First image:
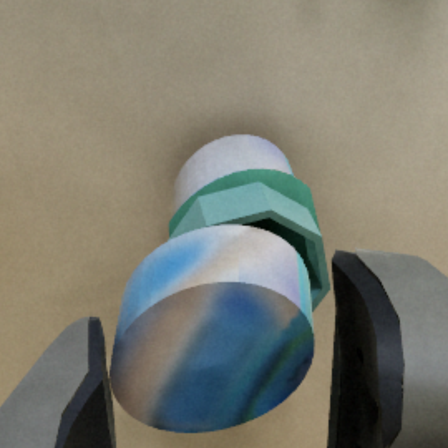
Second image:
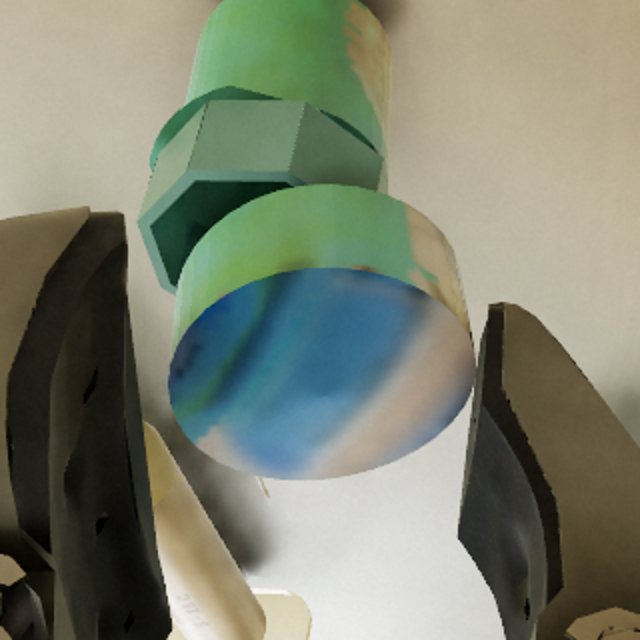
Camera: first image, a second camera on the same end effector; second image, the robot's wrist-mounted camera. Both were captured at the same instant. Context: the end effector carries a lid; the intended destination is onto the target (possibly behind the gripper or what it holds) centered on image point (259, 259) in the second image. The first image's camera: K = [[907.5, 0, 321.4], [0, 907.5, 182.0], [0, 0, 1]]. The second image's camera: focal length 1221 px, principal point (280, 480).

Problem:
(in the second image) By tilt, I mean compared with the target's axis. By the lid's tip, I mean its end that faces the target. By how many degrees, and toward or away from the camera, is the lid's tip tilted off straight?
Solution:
11 degrees, away from the camera.

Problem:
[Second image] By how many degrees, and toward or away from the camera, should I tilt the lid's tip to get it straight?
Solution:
11 degrees, toward the camera.

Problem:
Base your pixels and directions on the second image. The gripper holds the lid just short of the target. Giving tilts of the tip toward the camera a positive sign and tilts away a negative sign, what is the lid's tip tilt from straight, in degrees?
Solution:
-11°

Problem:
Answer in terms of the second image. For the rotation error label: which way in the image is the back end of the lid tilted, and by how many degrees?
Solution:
Right, 6°

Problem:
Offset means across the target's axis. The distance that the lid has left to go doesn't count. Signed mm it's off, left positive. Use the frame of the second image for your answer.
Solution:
-7.2 mm

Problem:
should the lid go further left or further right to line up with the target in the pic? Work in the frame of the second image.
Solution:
further left
